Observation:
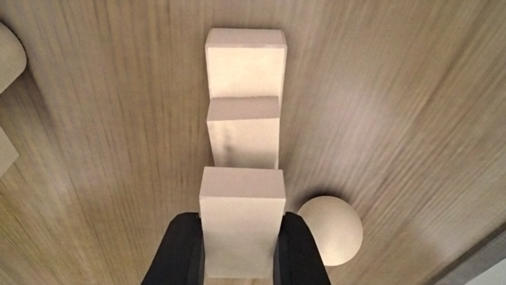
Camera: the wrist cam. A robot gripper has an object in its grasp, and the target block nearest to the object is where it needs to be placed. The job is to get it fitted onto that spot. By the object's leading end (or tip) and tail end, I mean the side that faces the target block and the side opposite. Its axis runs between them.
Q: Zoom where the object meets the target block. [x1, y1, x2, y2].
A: [120, 30, 370, 280]
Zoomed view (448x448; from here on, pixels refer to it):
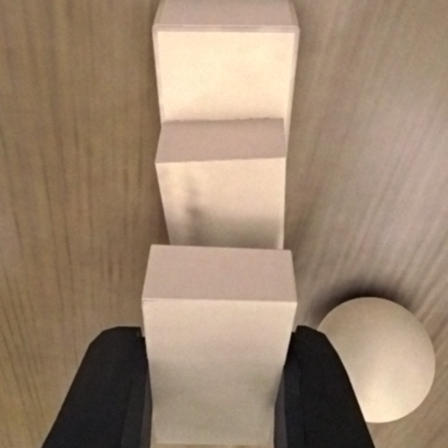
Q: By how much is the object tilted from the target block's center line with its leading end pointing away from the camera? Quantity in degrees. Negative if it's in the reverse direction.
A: 2
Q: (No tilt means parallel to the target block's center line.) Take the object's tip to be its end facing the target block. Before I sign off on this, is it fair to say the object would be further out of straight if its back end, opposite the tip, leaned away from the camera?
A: No
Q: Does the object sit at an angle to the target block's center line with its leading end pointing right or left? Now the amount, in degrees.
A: 1° right
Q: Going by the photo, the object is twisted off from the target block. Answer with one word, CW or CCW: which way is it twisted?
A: CW
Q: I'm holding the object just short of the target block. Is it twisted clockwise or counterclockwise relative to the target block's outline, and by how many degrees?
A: Clockwise, 6 degrees.
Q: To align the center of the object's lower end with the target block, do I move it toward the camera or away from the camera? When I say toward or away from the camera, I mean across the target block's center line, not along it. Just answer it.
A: Toward
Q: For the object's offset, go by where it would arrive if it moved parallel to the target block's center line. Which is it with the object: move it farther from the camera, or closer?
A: Move it closer to the camera, 13.3 mm.
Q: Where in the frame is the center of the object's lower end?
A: (216, 332)
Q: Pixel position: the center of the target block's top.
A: (227, 254)
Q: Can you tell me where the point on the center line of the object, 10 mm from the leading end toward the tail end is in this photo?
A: (216, 368)
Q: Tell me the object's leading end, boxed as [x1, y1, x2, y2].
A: [150, 243, 291, 396]
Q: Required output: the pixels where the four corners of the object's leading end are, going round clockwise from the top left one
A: (150, 243), (291, 247), (264, 396), (161, 395)
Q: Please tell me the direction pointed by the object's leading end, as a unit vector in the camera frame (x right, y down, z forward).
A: [-0.01, -0.66, 0.75]
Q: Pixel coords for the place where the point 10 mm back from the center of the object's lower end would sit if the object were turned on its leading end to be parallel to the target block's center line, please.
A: (216, 369)
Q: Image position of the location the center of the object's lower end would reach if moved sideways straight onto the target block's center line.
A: (227, 300)
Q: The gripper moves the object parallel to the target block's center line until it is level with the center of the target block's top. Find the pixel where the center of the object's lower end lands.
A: (217, 287)
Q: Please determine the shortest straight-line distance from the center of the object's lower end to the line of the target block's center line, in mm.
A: 13.6
